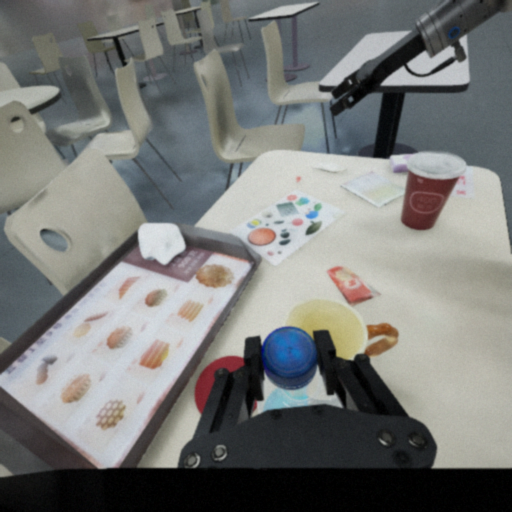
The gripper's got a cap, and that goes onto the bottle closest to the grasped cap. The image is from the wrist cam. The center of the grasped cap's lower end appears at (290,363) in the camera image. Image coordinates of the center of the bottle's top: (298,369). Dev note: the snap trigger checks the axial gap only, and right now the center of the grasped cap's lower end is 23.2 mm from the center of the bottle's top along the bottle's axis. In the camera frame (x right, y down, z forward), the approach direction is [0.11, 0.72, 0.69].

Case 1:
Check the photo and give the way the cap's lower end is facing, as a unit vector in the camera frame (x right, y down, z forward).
[0.12, 0.71, 0.70]

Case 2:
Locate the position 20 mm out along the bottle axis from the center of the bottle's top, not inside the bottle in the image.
(297,354)

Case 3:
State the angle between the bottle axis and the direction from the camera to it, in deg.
25.1

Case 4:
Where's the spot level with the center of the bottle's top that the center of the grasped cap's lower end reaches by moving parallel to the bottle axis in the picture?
(291,380)

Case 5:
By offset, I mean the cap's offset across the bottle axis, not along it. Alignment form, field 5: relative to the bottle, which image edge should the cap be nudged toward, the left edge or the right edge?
Right edge

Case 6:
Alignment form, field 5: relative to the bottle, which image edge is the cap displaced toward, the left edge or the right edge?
Left edge

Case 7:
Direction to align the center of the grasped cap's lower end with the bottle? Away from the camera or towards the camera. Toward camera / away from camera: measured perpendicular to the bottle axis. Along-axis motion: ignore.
Away

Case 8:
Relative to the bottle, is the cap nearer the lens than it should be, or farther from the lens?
Nearer
